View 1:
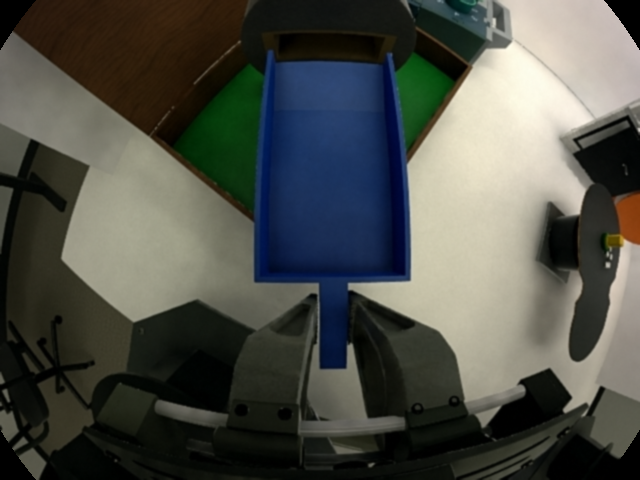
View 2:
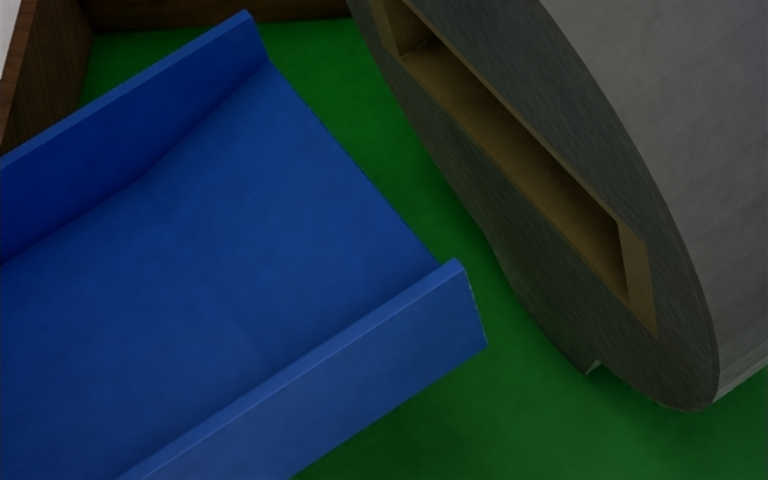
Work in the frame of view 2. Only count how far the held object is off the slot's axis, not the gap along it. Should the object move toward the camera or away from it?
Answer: away
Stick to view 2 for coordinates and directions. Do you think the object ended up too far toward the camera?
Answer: Yes
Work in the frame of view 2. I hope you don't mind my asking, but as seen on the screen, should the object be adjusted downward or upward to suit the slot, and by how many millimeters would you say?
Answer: Downward, 8 mm
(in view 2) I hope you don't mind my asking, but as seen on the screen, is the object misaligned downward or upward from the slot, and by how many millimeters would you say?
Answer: Upward, 8 mm
